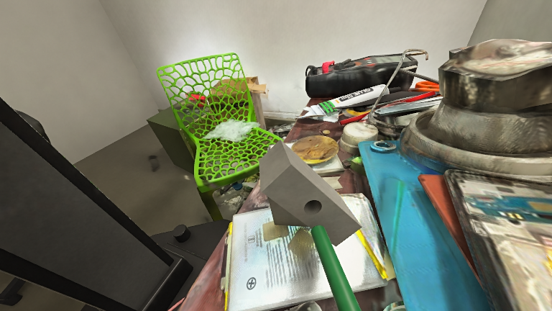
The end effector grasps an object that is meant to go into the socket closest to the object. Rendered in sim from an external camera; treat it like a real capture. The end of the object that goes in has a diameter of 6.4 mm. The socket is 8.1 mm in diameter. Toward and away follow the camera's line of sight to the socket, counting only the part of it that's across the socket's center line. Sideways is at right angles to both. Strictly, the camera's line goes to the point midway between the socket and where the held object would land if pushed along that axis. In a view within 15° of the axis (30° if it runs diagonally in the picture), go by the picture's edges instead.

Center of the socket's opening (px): (312, 207)
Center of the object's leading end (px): (317, 229)
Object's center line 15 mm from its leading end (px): (331, 264)
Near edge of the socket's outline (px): (310, 200)
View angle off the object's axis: 56.8°
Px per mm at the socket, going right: 2.3
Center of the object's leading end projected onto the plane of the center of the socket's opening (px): (313, 221)

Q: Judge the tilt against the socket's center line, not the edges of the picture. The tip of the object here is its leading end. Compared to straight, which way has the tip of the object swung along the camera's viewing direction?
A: Toward the camera

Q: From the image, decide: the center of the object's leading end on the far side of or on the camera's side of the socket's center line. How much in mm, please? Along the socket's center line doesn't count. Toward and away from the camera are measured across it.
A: 7.7 mm to the far side

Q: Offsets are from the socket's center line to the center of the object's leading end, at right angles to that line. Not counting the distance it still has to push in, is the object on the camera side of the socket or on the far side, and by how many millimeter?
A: On the far side, 7.7 mm.
